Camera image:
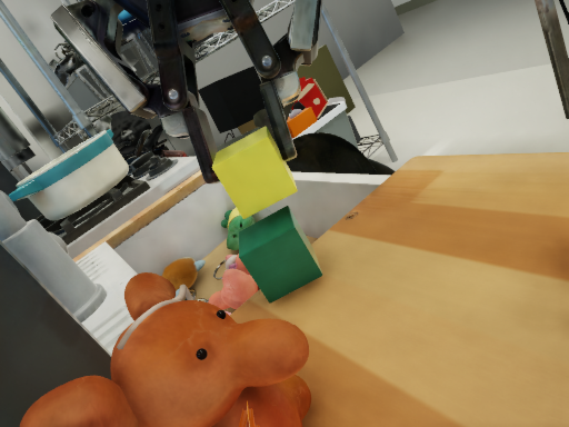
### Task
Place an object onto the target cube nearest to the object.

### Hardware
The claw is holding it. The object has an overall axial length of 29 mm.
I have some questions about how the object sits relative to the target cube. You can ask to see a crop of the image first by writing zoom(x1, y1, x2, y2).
zoom(190, 80, 380, 270)
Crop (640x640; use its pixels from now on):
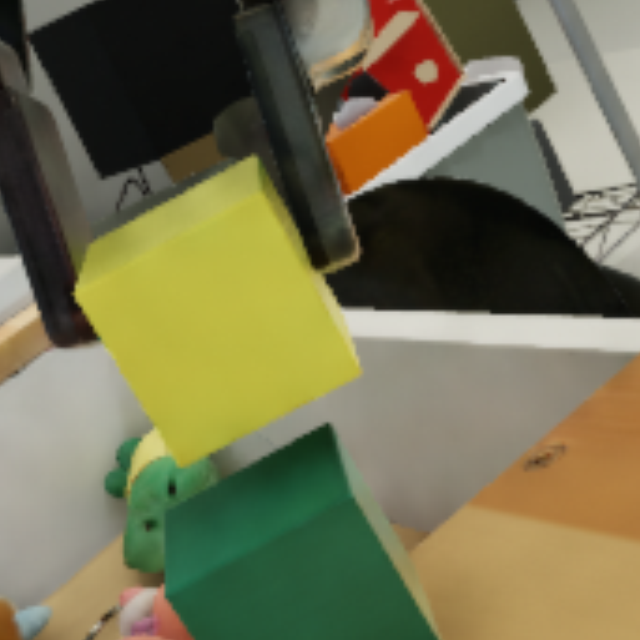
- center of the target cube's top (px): [250, 502]
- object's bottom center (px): [267, 391]
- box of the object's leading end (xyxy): [180, 318, 363, 471]
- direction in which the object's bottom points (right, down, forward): [0.46, 0.82, 0.34]
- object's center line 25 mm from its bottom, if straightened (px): [181, 247]
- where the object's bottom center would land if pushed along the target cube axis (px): [294, 436]
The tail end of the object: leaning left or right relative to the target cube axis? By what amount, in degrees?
right, 1.0°
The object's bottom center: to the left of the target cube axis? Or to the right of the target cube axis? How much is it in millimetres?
right, 11 mm
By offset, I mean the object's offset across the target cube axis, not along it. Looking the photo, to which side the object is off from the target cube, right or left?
Right
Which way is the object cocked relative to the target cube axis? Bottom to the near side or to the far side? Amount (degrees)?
near side, 0.9°
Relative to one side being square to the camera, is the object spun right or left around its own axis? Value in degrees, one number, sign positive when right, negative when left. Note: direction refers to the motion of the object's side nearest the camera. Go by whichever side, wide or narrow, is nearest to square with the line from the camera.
-7.2
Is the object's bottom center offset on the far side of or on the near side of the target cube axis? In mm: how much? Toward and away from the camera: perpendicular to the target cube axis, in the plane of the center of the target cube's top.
far side, 14 mm
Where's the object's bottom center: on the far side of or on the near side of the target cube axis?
far side
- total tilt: 1.4°
